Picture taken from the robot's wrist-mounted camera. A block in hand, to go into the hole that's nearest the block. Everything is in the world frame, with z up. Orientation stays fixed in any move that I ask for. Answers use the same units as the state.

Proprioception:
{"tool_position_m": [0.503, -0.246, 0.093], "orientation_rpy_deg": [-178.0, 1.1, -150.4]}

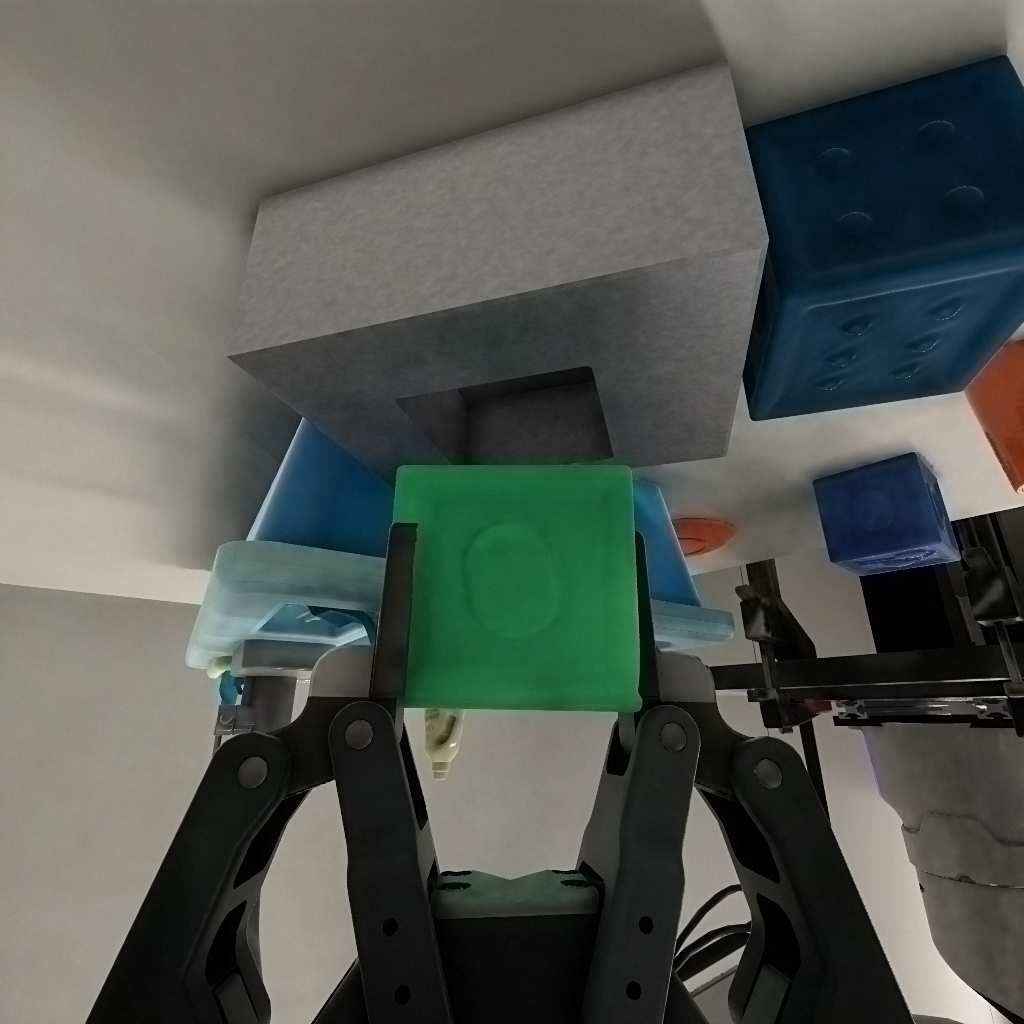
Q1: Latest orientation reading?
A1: [-178.0, 1.1, -150.4]
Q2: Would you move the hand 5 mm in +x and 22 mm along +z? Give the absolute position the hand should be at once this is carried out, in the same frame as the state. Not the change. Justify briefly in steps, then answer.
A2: Now at [0.503, -0.246, 0.093]
Move by [0.005, 0.000, 0.022]
x: 0.503 + 0.005 = 0.508
y: -0.246 + 0.000 = -0.246
z: 0.093 + 0.022 = 0.115
Answer: [0.508, -0.246, 0.115]
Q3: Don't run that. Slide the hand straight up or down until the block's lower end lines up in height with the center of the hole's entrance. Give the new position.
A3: [0.503, -0.246, 0.067]
